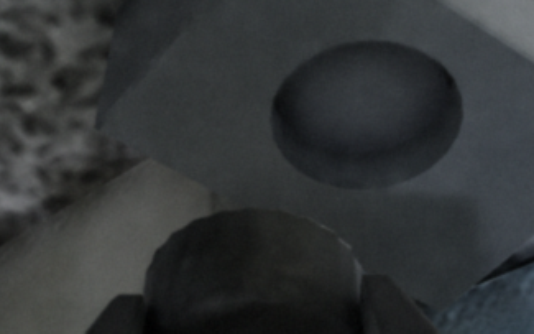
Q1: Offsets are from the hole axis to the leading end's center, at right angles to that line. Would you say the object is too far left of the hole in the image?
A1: Yes
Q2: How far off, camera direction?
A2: 1.8 mm too close to the camera.
